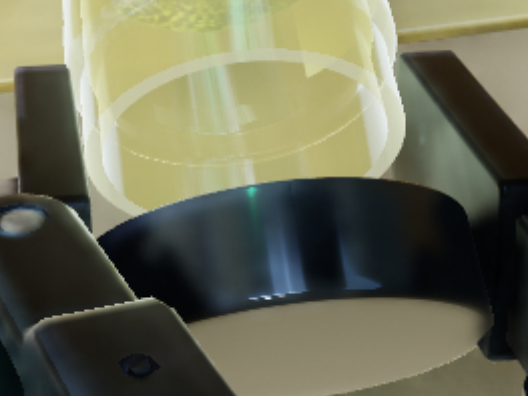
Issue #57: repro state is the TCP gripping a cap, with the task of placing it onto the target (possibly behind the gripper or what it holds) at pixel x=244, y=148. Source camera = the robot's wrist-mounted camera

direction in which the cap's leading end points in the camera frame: [-0.08, -0.85, 0.53]
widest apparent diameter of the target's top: 324 px
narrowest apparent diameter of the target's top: 180 px
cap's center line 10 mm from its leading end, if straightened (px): (282, 333)
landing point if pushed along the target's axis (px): (250, 148)
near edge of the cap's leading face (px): (257, 182)
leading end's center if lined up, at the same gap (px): (261, 251)

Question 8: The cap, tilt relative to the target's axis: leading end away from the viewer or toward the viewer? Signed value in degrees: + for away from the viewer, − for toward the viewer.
-11

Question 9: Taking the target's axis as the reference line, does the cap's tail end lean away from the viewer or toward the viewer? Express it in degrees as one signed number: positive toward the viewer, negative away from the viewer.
-11
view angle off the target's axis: 57 degrees
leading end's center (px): (268, 251)

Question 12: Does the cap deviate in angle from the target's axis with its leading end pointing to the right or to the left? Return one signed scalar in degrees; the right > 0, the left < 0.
0
